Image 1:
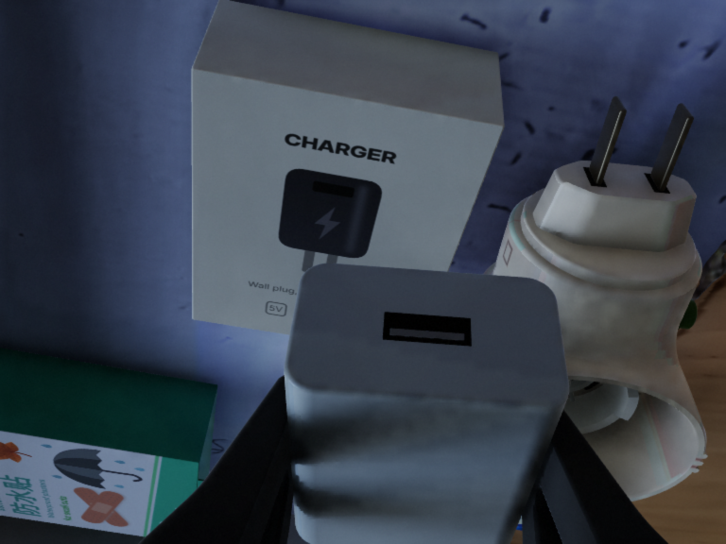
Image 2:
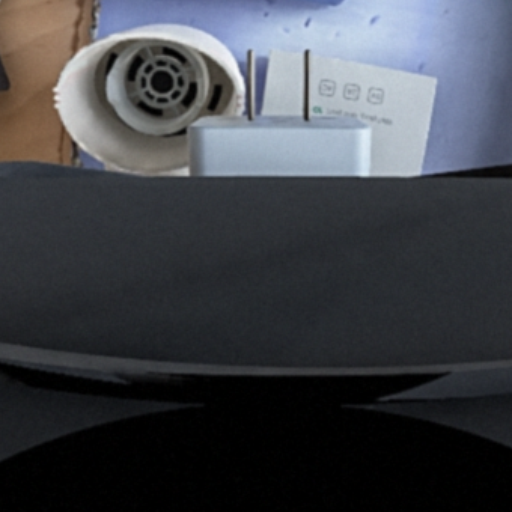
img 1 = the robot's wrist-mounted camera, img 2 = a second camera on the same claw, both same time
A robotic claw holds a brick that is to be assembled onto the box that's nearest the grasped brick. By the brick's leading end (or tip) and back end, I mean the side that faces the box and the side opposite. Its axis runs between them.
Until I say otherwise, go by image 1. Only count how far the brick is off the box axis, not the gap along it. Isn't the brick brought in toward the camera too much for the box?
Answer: Yes
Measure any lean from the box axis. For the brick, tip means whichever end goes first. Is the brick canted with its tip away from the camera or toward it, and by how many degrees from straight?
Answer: Tip away from the camera, 3°
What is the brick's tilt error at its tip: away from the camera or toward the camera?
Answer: The tip is off by 3° away from the camera.
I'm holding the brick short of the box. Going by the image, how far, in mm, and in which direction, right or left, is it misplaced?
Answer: 19.8 mm, right
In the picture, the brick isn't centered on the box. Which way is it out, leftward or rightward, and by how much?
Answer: Rightward, 19.8 mm
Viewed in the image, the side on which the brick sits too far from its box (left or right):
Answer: Right
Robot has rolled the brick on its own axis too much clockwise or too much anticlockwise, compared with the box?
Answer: anticlockwise
